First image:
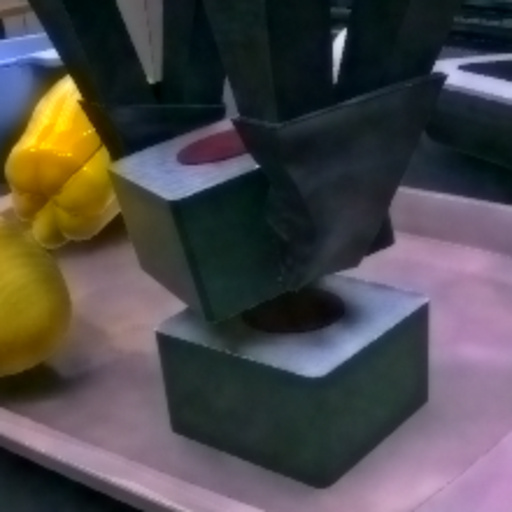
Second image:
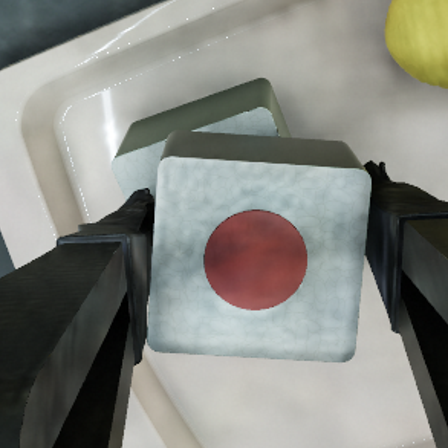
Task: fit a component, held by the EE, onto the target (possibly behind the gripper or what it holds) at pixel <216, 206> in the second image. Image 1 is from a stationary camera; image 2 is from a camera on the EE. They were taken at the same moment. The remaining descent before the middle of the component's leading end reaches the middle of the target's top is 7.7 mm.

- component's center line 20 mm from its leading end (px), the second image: (257,258)
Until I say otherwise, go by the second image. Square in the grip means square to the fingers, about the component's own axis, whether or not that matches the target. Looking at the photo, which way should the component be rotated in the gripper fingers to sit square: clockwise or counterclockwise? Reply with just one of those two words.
counterclockwise
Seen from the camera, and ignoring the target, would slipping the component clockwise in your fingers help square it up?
No
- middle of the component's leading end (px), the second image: (253,219)
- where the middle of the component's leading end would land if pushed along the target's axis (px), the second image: (253,202)
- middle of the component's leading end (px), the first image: (261,256)
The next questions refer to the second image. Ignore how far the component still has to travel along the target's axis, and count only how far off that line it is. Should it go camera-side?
No.
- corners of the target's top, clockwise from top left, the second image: (105,160), (268,104), (325,251), (169,300)
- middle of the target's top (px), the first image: (293,307)
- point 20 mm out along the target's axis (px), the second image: (209,255)
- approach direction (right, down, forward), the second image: [0.03, -0.26, 0.97]
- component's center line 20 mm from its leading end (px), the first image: (231,153)
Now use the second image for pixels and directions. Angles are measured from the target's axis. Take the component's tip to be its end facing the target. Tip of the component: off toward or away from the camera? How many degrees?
Away, 9°
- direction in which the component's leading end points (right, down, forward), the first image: [0.25, 0.78, 0.57]
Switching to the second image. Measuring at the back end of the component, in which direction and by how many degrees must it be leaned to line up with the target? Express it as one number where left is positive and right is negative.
+3°
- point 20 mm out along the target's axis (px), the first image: (284,199)
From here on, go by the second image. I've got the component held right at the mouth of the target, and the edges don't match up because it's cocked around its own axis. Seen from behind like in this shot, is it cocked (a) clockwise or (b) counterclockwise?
a
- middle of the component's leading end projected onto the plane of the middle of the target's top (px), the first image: (264,295)
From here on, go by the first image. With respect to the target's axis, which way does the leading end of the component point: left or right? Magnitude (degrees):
right, 9°
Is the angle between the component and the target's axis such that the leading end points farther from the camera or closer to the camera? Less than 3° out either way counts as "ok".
ok
